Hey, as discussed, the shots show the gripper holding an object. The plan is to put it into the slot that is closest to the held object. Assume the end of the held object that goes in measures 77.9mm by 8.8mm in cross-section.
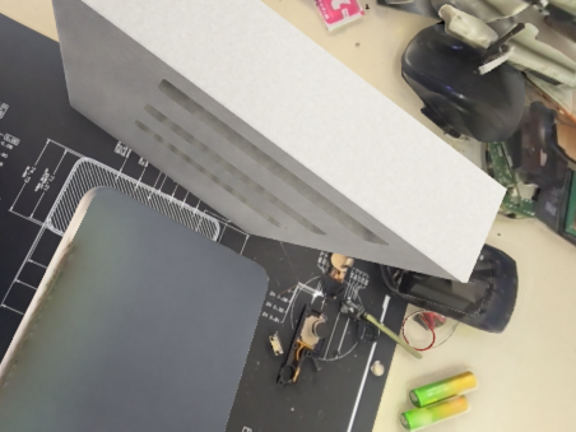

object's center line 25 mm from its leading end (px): (160, 299)
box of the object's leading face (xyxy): [100, 182, 267, 268]
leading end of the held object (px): (188, 228)
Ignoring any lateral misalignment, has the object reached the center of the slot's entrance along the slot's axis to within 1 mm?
no
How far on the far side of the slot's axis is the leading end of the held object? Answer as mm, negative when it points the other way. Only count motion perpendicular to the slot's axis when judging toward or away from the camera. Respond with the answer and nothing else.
1.7
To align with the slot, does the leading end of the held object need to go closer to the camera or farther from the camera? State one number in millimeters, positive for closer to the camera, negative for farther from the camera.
1.7
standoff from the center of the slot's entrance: 26.0 mm
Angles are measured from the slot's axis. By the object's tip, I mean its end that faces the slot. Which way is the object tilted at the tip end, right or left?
Left
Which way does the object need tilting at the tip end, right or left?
Right
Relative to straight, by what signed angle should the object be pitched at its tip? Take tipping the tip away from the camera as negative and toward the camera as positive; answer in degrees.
+4.4°
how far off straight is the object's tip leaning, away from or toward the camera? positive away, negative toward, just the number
+4.4°
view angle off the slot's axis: 75.9 degrees
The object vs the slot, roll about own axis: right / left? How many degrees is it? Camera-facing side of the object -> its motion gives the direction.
15.4 degrees right
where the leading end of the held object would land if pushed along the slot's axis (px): (227, 168)
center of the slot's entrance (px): (234, 171)
